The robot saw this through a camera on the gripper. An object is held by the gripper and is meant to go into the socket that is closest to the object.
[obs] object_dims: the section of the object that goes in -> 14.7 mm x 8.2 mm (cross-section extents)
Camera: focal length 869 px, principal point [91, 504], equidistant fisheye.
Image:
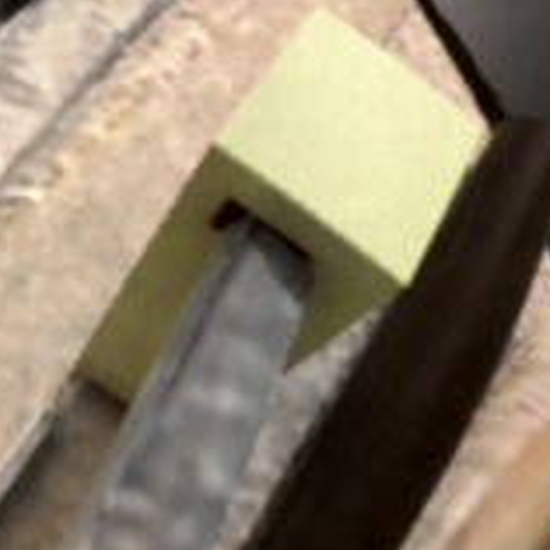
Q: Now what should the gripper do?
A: Tilt the object's back end 7 degrees left and 3 degrees to the far side, pivoting on its leading end. Twist it 15 degrees counterclockwise, as seen from its back end. Shift the object 1.6 mm left. Then slide it straight in.
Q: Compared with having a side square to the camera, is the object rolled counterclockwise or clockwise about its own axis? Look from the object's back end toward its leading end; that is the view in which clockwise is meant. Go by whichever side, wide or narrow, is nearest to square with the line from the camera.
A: clockwise
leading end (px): [270, 249]
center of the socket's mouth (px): [262, 242]
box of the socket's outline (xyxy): [208, 196, 318, 285]
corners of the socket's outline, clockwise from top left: [229, 196], [318, 260], [292, 285], [208, 225]
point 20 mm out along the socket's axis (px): [198, 341]
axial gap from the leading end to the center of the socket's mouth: 0.6 mm
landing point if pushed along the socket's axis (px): [272, 246]
